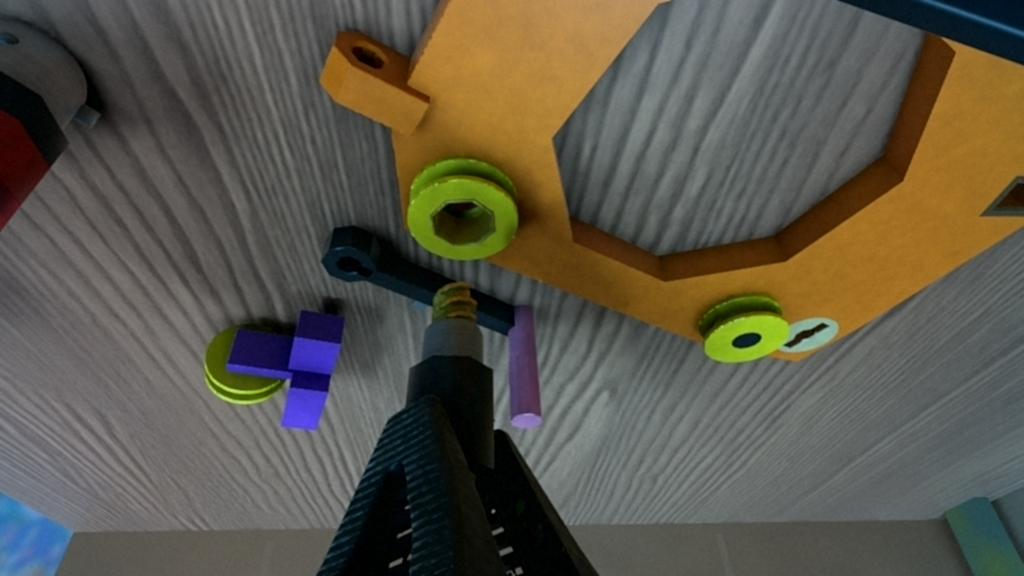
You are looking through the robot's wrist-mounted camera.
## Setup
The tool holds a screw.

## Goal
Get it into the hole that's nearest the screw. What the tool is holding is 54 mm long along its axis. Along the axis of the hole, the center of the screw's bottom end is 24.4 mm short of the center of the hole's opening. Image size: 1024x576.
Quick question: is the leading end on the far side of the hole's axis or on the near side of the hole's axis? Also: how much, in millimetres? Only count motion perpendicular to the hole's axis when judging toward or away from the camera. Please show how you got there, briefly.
Leading end at [455, 291], hole at [463, 224]
Gap along the axis ≈ 24.4 mm
Pushed straight in, it lands at [457, 230]
Its miss has a component of 6.6 px to the far side
Scale that way ≈ 2.32 px/mm
Offset = 6.6 / 2.32 = 2.8 mm
So: far side, 2.8 mm
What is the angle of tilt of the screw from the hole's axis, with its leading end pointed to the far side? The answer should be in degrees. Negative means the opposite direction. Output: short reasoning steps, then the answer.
If it were straight, the screw would be seen about 51° from end-on
It's seen about 51° from end-on
Its rear end leans 51 - 51 = 0°
So: 0
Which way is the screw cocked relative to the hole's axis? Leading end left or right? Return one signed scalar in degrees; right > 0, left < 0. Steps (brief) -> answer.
Leading end at [455, 291]
30 mm back along its center line: [451, 384]
If it were straight, that would be at [451, 385]
The difference has a component of 0.6 px left
At about 4.05 px/mm, that's 0.6 / 4.05 = 0.1 mm
Its rear end leans asin(0.1 / 30) = 0° that way
So: 0
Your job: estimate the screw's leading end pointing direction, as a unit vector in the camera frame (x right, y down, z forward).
[-0.03, -0.77, 0.64]
